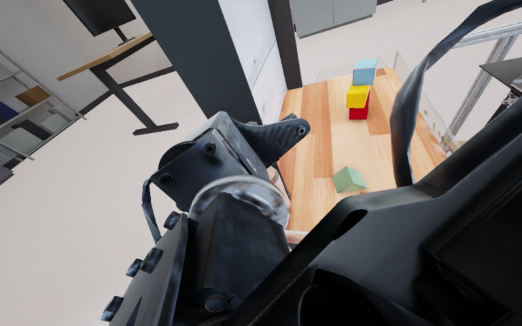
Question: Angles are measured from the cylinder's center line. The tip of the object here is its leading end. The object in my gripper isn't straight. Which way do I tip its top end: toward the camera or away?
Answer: Toward the camera.

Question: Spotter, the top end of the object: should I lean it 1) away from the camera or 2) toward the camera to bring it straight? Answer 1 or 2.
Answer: 2

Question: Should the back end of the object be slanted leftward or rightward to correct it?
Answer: It should be slanted rightward.
